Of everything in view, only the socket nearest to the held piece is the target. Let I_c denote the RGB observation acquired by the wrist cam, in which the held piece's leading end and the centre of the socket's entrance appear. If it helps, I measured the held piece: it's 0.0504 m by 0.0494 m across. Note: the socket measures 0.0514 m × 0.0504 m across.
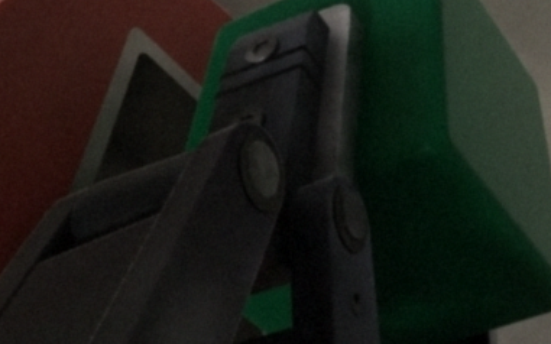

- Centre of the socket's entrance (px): (193, 225)
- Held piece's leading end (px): (266, 195)
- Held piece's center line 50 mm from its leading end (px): (499, 107)
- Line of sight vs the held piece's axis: 58 degrees
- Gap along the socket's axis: 13.8 mm
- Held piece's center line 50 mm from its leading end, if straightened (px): (497, 105)
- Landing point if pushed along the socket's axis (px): (208, 218)
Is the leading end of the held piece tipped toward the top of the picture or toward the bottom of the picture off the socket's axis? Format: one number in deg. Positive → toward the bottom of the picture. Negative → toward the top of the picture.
0
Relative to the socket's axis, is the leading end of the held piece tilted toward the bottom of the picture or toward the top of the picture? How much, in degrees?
0 degrees
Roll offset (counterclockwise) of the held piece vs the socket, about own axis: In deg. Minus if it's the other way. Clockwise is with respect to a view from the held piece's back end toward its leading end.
-1
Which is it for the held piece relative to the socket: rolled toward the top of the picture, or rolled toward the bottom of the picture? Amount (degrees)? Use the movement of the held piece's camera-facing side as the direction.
Up, 1 degree
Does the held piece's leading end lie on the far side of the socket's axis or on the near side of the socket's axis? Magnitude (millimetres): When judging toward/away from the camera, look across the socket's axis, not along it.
Far side, 5.1 mm
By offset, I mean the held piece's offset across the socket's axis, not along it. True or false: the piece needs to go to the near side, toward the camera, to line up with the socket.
True
